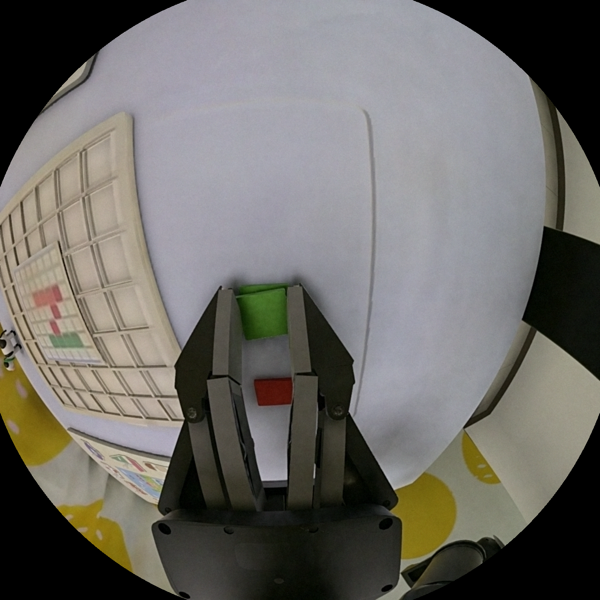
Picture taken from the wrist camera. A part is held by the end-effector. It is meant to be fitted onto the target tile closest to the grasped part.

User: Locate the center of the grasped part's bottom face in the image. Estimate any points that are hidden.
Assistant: (264,314)
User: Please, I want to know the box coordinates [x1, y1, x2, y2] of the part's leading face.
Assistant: [234, 287, 292, 337]
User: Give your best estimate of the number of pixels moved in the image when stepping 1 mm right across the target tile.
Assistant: 1.9
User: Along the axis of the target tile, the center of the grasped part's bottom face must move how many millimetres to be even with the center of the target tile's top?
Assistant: 3 mm
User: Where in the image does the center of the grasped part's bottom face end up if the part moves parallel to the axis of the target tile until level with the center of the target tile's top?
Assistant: (264,312)
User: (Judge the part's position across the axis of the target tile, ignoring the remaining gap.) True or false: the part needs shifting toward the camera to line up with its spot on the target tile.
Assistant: True
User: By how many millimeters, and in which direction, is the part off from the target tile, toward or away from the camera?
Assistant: 2 mm away from the camera
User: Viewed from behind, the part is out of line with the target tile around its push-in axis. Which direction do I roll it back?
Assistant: Clockwise
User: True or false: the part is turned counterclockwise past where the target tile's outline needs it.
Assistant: True
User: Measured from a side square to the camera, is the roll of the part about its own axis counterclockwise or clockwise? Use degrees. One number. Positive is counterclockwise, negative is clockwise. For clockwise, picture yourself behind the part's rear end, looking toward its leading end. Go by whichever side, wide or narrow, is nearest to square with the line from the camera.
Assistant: 16
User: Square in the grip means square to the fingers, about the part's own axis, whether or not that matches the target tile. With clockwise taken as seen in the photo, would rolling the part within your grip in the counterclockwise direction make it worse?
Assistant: Yes
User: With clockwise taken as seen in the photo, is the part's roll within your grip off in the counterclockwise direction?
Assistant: Yes
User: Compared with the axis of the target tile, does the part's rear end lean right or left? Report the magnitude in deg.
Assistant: 1° left
